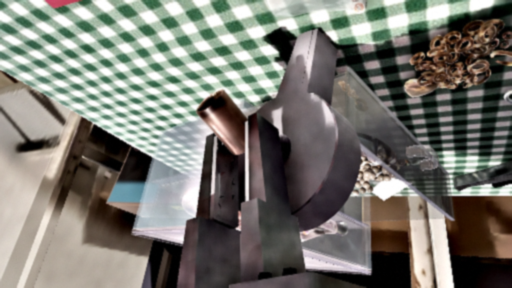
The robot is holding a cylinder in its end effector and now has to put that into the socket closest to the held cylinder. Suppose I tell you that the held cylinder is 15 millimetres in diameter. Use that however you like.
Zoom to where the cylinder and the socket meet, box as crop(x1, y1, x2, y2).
crop(180, 50, 330, 200)
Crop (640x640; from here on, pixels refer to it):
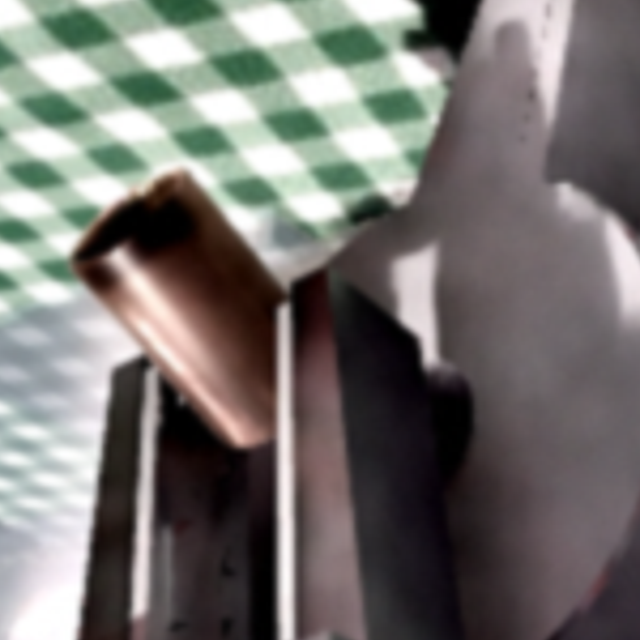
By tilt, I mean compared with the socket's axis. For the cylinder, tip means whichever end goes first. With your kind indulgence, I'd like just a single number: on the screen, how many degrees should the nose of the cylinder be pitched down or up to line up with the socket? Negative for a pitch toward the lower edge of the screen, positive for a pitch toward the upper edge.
+19.0°
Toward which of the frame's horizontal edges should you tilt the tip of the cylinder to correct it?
Toward the top edge
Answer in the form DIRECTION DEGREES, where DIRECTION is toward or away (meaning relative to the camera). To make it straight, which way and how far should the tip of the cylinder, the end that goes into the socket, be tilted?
away 12.6
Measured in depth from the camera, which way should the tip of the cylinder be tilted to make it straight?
Away from the camera
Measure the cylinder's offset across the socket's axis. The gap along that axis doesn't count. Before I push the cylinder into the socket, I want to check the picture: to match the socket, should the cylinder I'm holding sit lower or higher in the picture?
higher
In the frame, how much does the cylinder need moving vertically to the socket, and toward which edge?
2.9 mm, toward the top edge
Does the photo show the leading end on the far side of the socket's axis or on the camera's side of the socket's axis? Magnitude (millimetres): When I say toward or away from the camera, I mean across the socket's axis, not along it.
Far side, 6.2 mm
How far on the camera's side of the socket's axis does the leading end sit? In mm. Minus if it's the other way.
-6.2
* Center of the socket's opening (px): (405, 437)
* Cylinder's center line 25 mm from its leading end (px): (130, 220)
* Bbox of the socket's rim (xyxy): [342, 359, 474, 518]
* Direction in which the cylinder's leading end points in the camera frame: [0.58, 0.70, 0.42]
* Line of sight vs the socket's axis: 47.3°
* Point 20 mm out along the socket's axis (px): (274, 362)
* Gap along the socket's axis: 12.0 mm
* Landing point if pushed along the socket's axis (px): (359, 442)
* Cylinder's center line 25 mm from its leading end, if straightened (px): (96, 298)
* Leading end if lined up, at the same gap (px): (329, 393)
